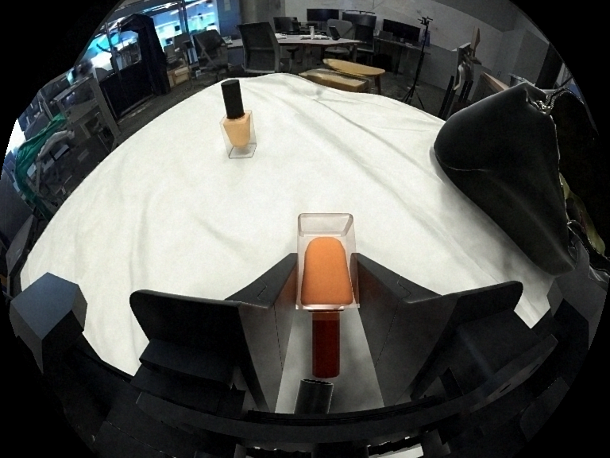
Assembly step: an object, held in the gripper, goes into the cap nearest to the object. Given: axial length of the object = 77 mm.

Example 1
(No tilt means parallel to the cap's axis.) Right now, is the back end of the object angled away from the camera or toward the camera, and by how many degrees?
Toward the camera, 14 degrees
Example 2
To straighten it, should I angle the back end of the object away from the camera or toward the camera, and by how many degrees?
Away from the camera, 14 degrees
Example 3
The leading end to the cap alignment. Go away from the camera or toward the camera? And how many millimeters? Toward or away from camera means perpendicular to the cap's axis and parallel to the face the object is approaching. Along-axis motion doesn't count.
Hard to tell from this view: somewhere between 4.0 mm away and 27.0 mm away. A closer look or another angle would help.
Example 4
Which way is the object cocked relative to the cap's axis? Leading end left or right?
right
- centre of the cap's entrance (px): (317, 381)
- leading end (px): (325, 374)
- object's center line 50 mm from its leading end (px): (325, 273)
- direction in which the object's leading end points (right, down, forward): [0.00, 0.93, -0.37]
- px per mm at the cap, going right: 2.0
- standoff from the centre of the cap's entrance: 5.0 mm
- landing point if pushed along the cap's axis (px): (324, 384)
